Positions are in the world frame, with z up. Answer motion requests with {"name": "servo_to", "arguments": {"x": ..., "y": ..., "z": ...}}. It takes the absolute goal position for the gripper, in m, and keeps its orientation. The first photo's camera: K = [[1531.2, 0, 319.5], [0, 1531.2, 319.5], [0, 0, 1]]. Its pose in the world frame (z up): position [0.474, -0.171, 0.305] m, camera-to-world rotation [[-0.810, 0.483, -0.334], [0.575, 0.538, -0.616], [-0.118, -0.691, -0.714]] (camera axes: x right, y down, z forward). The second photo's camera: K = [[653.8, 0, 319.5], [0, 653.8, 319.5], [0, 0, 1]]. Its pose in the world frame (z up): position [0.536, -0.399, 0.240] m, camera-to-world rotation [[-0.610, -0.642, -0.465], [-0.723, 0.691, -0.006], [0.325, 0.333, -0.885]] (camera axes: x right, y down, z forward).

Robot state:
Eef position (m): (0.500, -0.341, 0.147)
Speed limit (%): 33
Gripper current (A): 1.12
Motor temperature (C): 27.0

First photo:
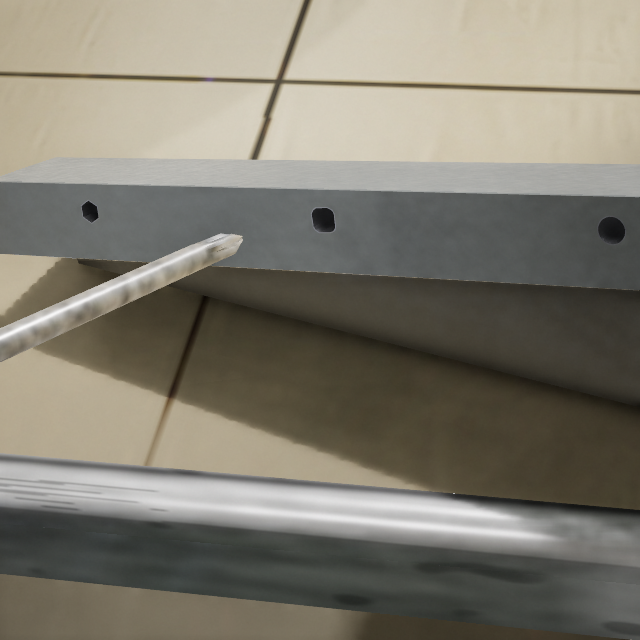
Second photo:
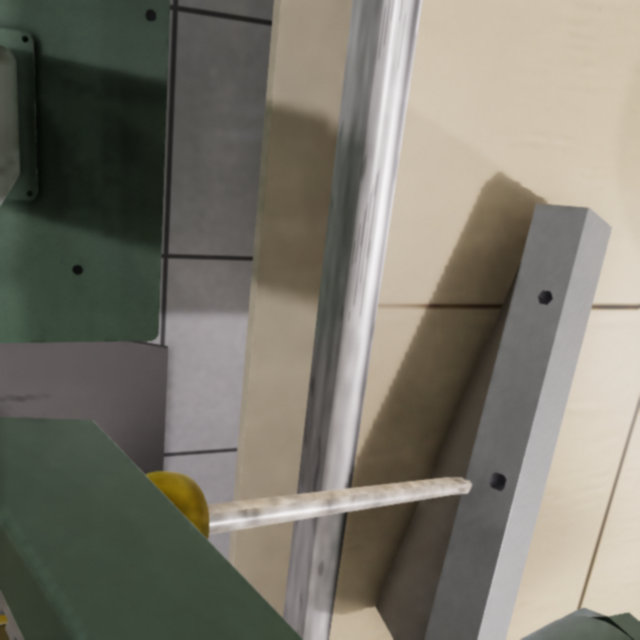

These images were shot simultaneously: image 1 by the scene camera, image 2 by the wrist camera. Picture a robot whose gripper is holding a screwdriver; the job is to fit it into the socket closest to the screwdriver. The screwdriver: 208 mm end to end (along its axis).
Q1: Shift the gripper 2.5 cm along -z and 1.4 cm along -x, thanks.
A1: {"name": "servo_to", "arguments": {"x": 0.486, "y": -0.341, "z": 0.122}}
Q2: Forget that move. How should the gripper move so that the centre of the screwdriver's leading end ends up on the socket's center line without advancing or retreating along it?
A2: {"name": "servo_to", "arguments": {"x": 0.500, "y": -0.338, "z": 0.144}}
